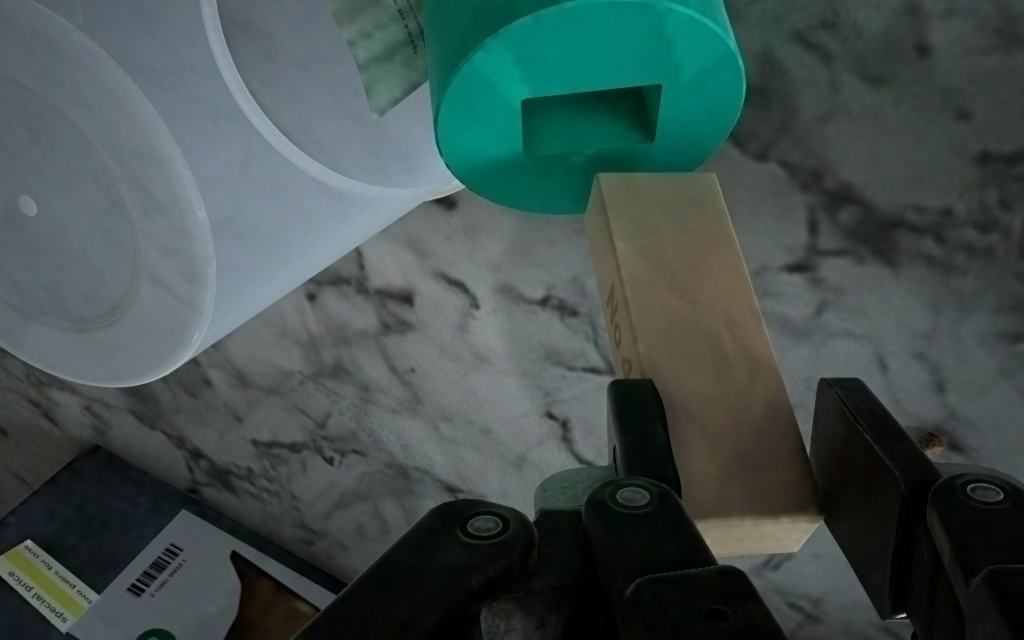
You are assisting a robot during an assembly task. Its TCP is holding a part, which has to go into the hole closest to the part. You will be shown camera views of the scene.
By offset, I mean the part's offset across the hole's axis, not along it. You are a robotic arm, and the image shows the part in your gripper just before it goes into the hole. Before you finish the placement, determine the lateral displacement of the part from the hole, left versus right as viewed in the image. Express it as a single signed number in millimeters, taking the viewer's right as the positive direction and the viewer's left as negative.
+8.0 mm

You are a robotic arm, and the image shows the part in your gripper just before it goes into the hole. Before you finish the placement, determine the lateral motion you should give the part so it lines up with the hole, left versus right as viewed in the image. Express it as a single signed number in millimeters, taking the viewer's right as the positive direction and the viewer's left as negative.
-8.0 mm

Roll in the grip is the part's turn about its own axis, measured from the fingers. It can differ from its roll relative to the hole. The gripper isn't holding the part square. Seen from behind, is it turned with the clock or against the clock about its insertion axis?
It's turned with the clock.

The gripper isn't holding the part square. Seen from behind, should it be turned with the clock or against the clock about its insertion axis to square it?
It should be turned against the clock.

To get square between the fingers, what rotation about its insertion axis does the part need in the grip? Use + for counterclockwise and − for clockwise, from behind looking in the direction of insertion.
7°

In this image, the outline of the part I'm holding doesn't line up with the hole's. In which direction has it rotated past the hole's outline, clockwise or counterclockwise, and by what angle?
Clockwise, 9°.

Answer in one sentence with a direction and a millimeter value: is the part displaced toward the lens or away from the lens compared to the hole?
It is displaced 12.4 mm away from the lens.

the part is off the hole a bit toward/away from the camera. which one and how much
away, 12.4 mm

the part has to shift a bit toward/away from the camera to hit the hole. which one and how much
toward, 12.4 mm

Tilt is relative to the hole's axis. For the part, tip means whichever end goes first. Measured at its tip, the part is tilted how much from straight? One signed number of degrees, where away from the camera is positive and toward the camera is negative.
+5°

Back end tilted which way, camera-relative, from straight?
Toward the camera.

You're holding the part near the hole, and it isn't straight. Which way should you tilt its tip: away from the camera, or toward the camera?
toward
